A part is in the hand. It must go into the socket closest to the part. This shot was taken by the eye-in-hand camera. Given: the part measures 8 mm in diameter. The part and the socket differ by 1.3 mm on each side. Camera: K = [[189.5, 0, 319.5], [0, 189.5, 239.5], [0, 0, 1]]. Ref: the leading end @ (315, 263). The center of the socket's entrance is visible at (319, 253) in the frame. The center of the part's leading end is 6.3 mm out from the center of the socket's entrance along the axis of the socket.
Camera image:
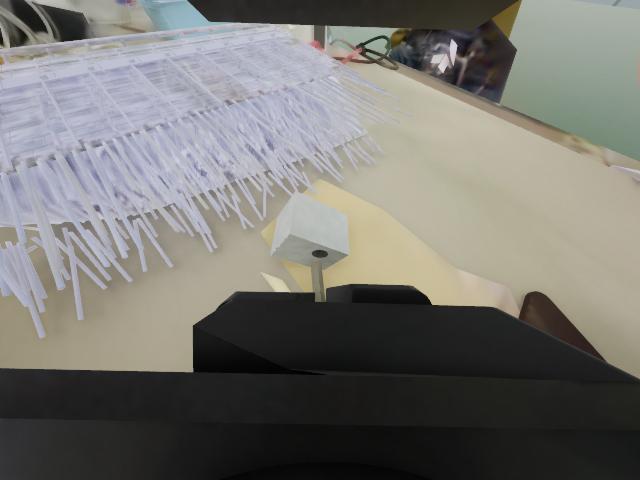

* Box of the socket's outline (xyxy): [312, 250, 327, 257]
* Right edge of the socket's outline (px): (327, 254)
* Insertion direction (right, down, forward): [0.03, -0.84, 0.54]
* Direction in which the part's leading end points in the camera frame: [-0.09, -0.84, 0.54]
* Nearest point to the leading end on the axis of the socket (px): (319, 261)
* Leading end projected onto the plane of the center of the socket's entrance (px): (316, 255)
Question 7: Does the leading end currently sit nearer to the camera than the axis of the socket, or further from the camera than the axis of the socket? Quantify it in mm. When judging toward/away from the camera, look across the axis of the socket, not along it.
Further, 3 mm
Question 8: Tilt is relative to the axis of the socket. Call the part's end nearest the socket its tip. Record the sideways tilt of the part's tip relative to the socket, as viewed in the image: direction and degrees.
Left, 7°
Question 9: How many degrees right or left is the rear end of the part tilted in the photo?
7° right.
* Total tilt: 7°
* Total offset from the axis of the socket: 4 mm
